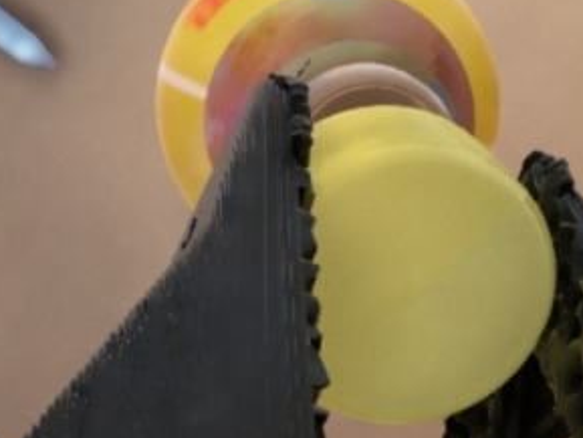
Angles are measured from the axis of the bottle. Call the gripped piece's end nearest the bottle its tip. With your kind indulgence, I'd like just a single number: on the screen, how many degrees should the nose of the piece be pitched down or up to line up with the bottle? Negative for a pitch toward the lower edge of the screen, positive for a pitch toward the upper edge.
-4°
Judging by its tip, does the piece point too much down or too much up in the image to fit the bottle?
up
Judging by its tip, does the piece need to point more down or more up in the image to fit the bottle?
down
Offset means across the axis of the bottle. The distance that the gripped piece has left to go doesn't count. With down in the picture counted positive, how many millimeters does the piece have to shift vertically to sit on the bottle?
-2 mm
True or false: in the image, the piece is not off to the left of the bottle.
False
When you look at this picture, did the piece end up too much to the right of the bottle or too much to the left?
left
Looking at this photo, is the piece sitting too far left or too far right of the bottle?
It's sitting too far left.
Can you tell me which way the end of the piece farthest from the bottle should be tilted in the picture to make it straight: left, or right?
Left
